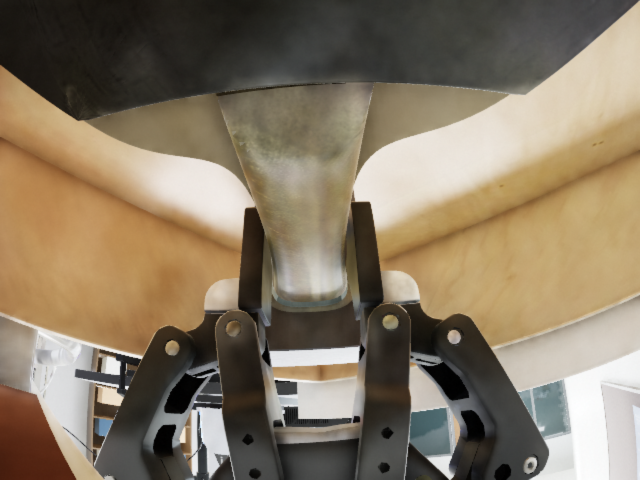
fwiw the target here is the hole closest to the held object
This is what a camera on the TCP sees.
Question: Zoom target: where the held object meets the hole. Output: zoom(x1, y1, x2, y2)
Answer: zoom(170, 20, 520, 370)
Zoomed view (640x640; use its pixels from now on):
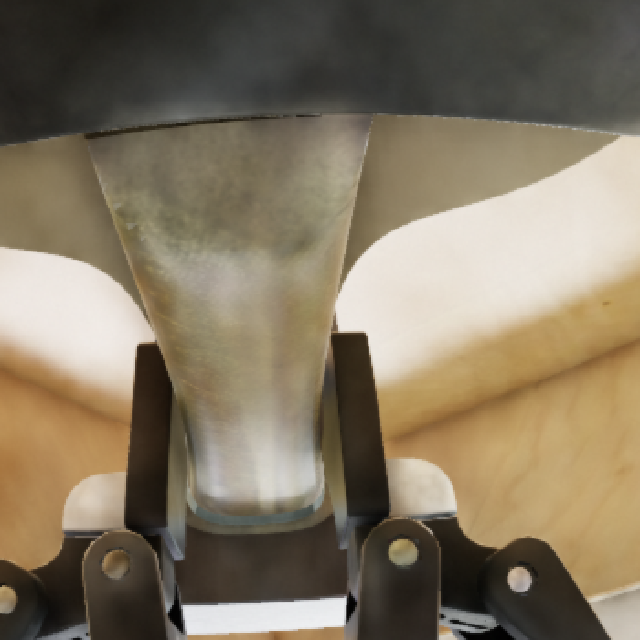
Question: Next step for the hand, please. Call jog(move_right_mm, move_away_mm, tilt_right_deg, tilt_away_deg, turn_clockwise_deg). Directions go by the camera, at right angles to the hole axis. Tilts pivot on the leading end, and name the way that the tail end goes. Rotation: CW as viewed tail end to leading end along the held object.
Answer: jog(-0.2, -0.2, 1, 1, 0)
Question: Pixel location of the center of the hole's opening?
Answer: (253, 477)
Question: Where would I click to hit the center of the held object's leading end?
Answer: (254, 475)
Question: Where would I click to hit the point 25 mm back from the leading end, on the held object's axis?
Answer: (251, 428)
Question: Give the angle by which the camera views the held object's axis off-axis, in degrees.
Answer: 23
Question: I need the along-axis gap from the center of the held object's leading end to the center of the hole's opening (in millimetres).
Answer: 0.9
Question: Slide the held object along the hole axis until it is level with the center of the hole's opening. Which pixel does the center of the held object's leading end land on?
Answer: (254, 476)
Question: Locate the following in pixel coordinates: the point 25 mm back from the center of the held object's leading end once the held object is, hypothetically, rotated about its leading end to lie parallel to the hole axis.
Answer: (252, 427)
